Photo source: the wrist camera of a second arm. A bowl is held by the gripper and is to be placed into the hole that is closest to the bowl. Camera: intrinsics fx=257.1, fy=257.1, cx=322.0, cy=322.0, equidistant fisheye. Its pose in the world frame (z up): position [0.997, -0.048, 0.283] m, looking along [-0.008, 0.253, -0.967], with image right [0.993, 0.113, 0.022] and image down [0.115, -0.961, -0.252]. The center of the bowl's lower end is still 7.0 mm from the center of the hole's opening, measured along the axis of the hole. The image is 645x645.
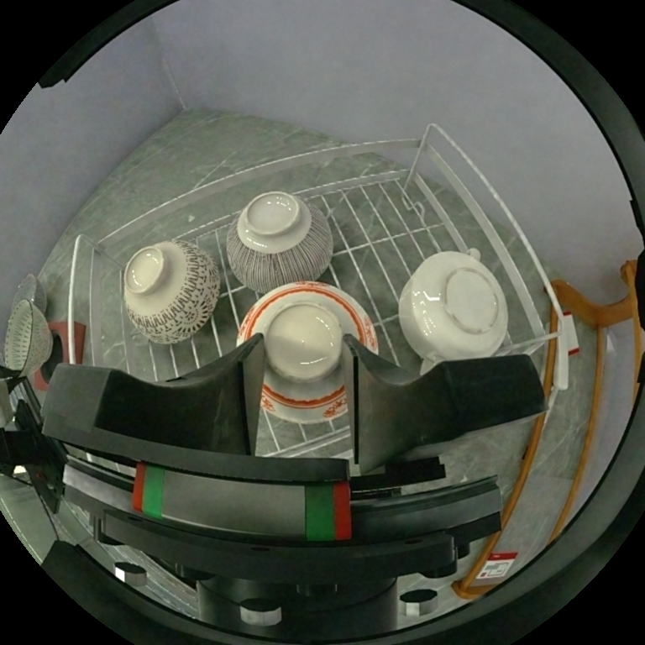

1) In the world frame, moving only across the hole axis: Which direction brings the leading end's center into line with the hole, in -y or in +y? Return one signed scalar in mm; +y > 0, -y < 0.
-14.2
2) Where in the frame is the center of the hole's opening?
(50, 356)
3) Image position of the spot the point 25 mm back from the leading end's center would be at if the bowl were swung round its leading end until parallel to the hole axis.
(34, 342)
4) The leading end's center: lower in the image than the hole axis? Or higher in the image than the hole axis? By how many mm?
Higher, 15.3 mm
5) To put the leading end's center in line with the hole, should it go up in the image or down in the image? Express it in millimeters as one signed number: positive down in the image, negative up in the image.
15.3
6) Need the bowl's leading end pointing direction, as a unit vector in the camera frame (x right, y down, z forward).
[-0.02, 0.24, 0.97]
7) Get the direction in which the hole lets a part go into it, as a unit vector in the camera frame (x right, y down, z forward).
[-0.02, 0.25, 0.97]
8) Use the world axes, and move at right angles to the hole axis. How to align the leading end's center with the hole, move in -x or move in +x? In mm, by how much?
Can't tell exactly from this view: somewhere between 10.0 mm +x and 25.0 mm +x. I'd look again from closer, or from another side.
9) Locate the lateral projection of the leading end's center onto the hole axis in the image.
(47, 356)
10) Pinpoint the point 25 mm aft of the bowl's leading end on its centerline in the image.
(34, 342)
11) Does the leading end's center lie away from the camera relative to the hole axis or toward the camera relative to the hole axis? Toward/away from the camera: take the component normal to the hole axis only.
Away
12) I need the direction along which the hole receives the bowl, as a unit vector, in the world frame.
[0.00, 0.00, -1.00]
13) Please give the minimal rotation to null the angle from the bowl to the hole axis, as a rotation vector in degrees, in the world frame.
[0, 0, 0]
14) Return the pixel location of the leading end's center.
(45, 345)
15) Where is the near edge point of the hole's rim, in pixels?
(62, 359)
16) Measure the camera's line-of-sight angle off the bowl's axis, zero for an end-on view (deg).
60°
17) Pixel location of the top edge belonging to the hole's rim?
(54, 331)
